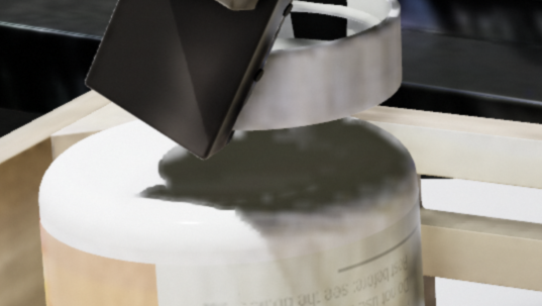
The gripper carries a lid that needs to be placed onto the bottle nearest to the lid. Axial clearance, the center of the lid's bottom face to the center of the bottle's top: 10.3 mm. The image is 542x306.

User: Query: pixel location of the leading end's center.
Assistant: (265, 89)

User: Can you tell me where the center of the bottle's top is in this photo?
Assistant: (225, 155)

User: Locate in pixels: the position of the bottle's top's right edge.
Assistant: (404, 144)

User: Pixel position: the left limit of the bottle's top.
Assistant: (47, 166)

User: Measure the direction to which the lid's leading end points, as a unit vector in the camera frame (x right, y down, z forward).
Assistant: [0.07, 0.95, 0.29]

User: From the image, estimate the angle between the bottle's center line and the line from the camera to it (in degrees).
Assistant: 72

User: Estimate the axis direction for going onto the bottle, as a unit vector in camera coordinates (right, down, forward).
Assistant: [0.06, 0.95, 0.29]

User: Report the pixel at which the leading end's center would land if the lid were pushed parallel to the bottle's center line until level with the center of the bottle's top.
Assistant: (269, 157)

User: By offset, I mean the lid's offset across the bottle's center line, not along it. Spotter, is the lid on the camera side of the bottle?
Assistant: Yes

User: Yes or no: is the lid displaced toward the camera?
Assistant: Yes

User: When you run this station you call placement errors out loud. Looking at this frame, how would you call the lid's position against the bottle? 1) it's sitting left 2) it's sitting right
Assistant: 2
